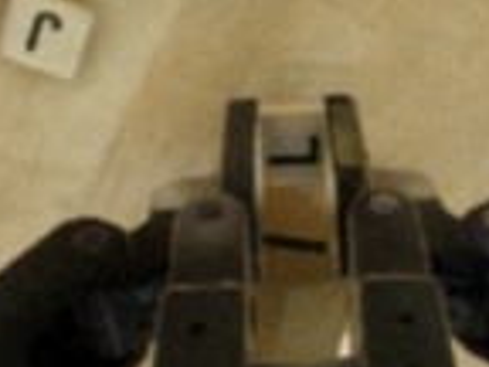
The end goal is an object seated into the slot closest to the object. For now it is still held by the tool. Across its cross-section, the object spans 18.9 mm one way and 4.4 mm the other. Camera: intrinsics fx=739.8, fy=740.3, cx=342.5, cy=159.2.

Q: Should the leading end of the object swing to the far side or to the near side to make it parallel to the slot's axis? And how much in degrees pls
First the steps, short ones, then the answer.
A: Leading end at (295, 181)
10 mm back along its center line: (294, 144)
If it were straight, that would be at (304, 142)
The difference has a component of 2.2 px to the near side
At about 1.55 px/mm, that's 2.2 / 1.55 = 1.4 mm
Its rear end leans asin(1.4 / 10) = 8° that way, so its leading end points to the far side
Final answer: 8° to the near side
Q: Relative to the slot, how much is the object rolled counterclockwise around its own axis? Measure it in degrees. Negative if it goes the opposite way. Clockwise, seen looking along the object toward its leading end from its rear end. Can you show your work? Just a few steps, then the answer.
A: Across its leading end, its midline runs from (255, 183) to (336, 180)
Matched to the slot, that would run from (255, 183) to (335, 180)
So it's rolled about 2° clockwise
Final answer: -2
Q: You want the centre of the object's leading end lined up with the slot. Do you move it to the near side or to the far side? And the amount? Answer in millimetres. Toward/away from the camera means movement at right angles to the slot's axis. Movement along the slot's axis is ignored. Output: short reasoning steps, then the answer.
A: Leading end at (295, 181), slot at (286, 242)
Gap along the axis ≈ 12.9 mm
Pushed straight in, it lands at (285, 230)
Its miss has a component of 11.6 px to the far side
Scale that way ≈ 1.99 px/mm
Offset = 11.6 / 1.99 = 5.8 mm
Final answer: 5.8 mm to the near side
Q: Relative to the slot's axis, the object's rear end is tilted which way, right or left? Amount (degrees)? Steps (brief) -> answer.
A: Leading end at (295, 181)
10 mm back along its center line: (294, 144)
If it were straight, that would be at (304, 142)
The difference has a component of 9.4 px left
At about 4.41 px/mm, that's 9.4 / 4.41 = 2.1 mm
Its rear end leans asin(2.1 / 10) = 12° that way, so its leading end points right
Final answer: 12° left
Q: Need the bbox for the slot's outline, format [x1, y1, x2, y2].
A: [242, 230, 330, 255]
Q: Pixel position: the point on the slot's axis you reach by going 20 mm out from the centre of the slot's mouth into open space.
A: (303, 164)
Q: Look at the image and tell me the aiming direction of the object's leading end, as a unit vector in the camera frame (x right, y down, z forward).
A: [0.00, 0.87, 0.49]
